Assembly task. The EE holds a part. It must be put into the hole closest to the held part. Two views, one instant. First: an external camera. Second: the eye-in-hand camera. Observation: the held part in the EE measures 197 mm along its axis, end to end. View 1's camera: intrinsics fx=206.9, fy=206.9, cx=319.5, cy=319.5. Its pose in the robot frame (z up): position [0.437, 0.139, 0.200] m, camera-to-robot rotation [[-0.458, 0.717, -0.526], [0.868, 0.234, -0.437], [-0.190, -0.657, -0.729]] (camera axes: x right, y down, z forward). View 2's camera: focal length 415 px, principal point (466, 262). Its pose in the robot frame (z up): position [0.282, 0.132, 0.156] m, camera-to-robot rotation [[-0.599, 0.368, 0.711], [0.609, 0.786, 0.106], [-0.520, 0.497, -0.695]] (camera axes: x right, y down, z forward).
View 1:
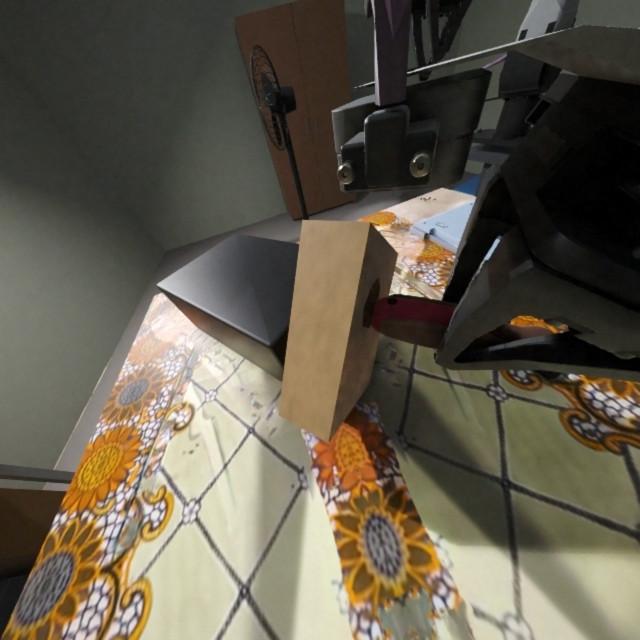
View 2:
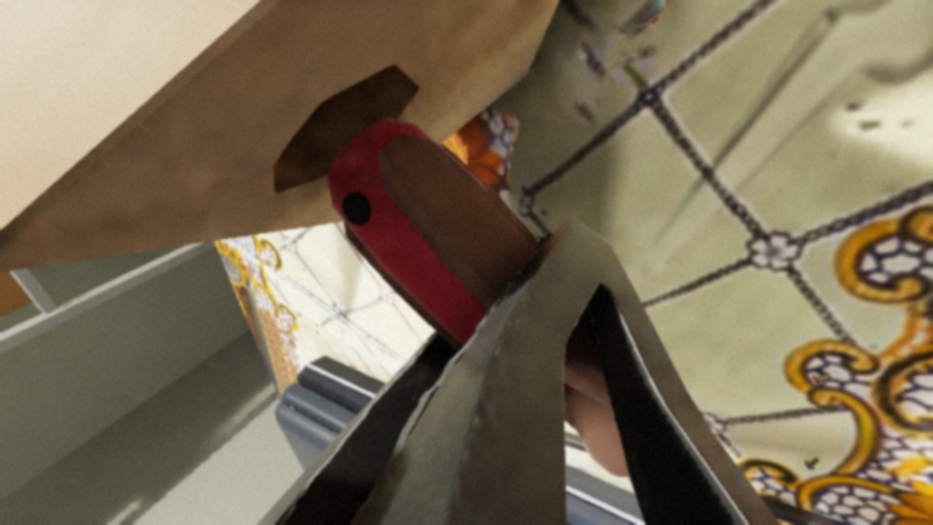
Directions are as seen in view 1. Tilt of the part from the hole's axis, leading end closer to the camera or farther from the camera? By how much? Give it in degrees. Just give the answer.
Closer, 6°
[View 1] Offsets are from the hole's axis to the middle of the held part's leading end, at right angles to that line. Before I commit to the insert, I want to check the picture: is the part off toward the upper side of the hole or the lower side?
It's off toward the lower side in the picture.
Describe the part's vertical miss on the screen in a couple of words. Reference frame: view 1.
Too far down
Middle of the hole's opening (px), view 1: (371, 304)
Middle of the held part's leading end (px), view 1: (373, 313)
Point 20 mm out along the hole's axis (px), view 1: (403, 311)
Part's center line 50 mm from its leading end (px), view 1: (460, 330)
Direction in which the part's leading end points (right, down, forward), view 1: [-0.92, -0.20, 0.35]
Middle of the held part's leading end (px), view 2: (357, 147)
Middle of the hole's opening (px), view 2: (346, 133)
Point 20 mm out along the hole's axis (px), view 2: (411, 217)
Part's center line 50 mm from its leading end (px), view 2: (524, 322)
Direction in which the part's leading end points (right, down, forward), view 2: [-0.69, -0.72, -0.08]
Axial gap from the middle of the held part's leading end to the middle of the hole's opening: 2.0 mm
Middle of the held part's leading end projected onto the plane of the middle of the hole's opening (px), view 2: (351, 139)
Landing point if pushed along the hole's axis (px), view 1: (370, 312)
